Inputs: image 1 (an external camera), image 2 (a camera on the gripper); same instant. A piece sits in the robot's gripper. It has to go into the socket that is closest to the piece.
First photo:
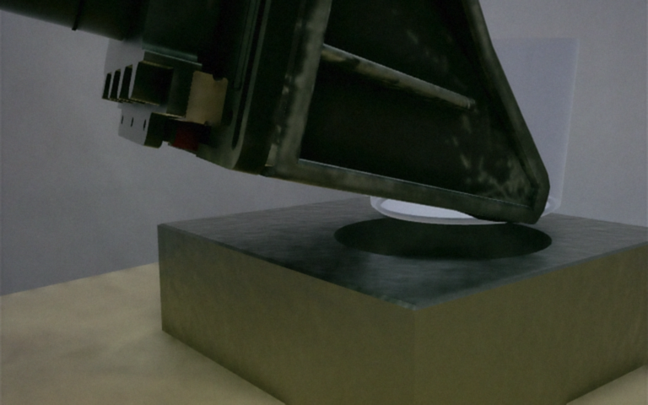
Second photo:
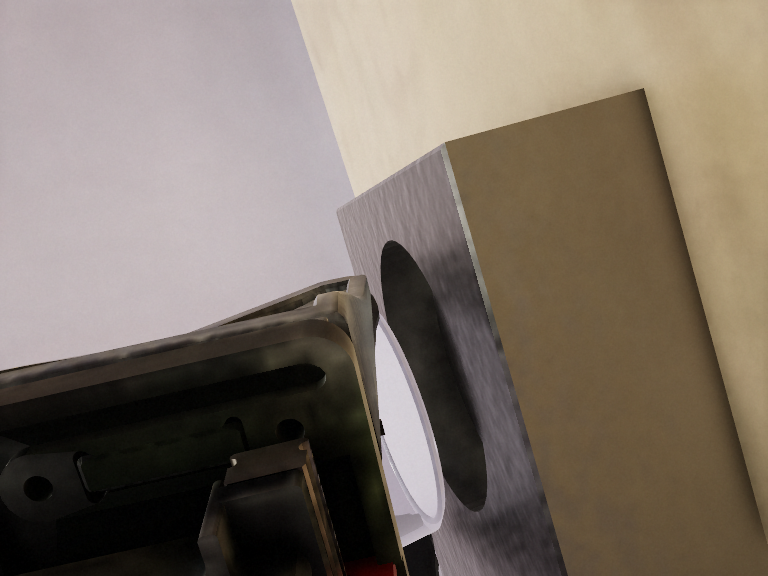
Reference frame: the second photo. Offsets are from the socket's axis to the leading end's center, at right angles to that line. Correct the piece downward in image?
No

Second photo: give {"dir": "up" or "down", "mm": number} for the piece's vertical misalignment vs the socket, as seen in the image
{"dir": "down", "mm": 5.2}

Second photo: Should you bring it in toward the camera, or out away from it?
In toward the camera

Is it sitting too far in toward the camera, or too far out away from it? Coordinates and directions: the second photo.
Too far out away from it

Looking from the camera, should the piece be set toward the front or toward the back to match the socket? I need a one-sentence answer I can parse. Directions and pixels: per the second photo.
It should be set toward the front.

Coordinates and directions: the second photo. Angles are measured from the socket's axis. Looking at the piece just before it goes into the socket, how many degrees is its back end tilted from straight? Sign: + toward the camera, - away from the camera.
+2°
